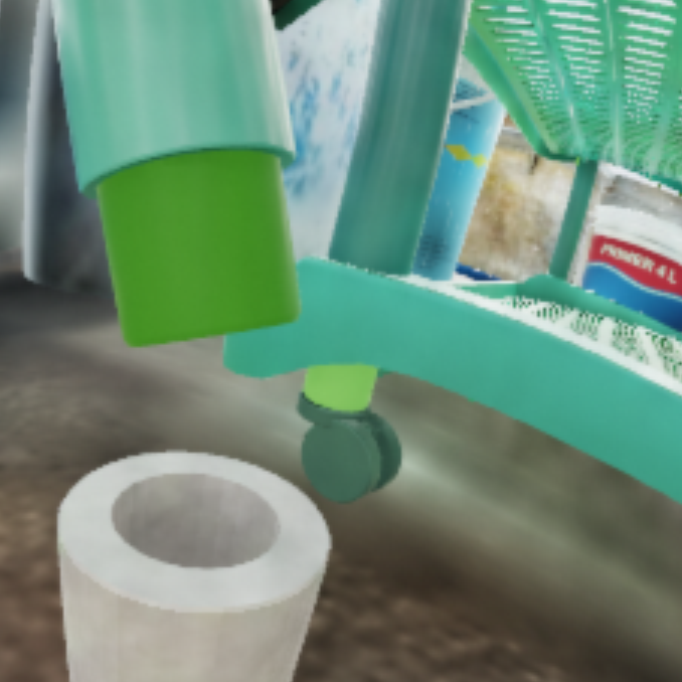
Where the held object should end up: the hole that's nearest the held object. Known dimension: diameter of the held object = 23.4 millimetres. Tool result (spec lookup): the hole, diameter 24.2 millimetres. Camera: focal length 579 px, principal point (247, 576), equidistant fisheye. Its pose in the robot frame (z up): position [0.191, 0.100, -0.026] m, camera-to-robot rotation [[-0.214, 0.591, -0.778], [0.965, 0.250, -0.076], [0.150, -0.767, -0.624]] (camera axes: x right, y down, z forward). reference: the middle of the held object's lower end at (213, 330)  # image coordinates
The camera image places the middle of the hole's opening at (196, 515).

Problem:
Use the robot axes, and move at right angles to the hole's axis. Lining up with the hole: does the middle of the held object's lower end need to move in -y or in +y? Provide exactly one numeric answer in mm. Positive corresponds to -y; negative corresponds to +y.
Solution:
+0.5

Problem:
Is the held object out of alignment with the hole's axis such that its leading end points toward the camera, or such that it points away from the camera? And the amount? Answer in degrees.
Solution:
Toward, 12°

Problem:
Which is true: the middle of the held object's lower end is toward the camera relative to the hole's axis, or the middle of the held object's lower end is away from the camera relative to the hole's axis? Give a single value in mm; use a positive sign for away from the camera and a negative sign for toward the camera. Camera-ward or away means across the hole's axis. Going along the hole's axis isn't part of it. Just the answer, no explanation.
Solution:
-5.5

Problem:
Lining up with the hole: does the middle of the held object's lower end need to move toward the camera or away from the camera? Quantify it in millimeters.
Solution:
Away, 5.5 mm

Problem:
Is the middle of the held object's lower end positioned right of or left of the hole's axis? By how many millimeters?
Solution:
Left, 0.8 mm

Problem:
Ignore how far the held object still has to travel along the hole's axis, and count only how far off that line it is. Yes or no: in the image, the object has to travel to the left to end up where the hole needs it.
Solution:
No

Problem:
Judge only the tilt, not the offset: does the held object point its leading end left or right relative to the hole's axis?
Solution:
Right

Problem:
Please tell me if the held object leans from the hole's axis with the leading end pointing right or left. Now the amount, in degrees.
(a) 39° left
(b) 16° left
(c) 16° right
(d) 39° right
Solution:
c

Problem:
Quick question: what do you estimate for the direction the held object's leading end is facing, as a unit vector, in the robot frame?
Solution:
[0.12, 0.32, -0.94]

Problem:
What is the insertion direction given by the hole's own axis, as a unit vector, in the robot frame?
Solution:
[0.00, 0.00, -1.00]

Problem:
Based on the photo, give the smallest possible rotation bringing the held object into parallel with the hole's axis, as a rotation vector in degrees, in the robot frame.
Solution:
[-19, 7, 0]

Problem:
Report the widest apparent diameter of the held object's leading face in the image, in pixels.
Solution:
181 px

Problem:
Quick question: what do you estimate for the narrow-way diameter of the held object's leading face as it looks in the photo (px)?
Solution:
10 px

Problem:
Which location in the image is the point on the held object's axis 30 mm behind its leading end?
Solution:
(172, 79)

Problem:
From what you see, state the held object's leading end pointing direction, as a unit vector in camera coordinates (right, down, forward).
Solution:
[0.14, 0.87, 0.47]

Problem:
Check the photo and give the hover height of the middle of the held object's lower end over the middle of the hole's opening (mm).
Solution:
28.2 mm

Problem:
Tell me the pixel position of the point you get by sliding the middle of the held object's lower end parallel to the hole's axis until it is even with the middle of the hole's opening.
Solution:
(187, 536)
